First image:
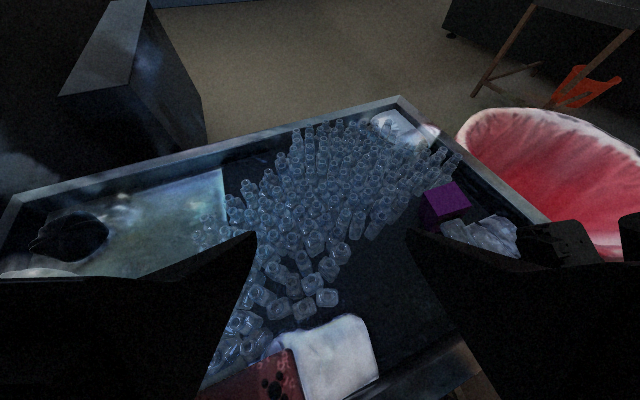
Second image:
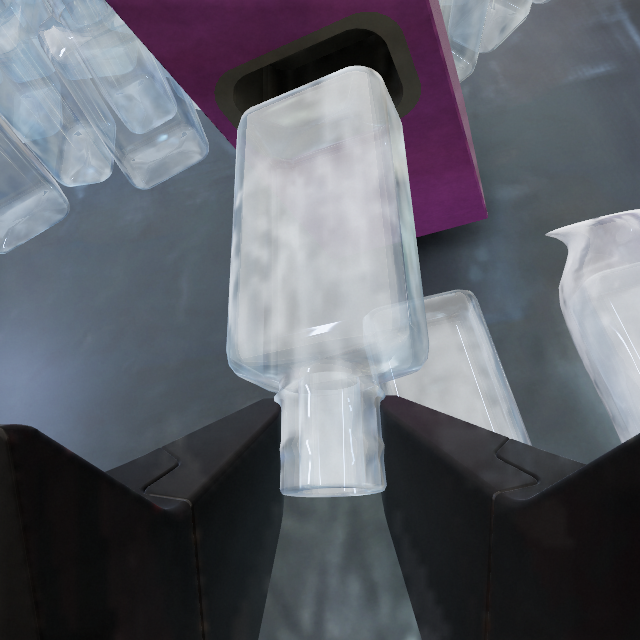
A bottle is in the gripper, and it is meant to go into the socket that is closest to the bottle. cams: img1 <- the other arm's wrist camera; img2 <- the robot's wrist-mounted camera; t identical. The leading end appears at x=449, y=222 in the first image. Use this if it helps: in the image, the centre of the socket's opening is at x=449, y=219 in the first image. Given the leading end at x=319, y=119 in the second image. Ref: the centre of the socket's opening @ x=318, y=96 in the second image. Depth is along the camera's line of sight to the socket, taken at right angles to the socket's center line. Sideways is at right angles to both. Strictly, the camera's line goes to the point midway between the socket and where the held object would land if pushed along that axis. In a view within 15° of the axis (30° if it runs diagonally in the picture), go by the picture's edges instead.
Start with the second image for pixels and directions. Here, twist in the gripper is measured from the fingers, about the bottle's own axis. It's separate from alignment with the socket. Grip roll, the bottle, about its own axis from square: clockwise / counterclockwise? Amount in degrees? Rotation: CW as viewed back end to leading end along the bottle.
counterclockwise, 25 degrees

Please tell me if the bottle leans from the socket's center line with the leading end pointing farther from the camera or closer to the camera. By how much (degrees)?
0 degrees

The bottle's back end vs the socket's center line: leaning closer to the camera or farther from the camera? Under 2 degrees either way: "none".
none

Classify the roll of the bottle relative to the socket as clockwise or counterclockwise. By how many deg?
counterclockwise, 1 degree

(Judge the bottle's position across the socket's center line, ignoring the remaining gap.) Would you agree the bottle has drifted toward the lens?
No

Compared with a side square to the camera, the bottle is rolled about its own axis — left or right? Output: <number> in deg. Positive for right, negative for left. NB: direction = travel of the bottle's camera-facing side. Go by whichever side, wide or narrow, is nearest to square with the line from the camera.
-24

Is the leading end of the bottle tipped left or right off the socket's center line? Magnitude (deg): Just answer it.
right, 1 degree

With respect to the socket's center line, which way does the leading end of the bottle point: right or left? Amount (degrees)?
right, 1 degree

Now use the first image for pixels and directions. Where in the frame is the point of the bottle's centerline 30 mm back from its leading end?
x=458, y=237

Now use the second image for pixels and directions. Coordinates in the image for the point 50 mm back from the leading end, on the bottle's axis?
x=326, y=318

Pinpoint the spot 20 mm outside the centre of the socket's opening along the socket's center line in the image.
x=321, y=166

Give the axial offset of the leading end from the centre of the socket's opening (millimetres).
3.8 mm

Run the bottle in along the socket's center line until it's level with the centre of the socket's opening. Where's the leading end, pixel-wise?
x=318, y=107

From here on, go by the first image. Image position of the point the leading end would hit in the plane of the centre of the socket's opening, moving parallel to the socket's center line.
x=448, y=220
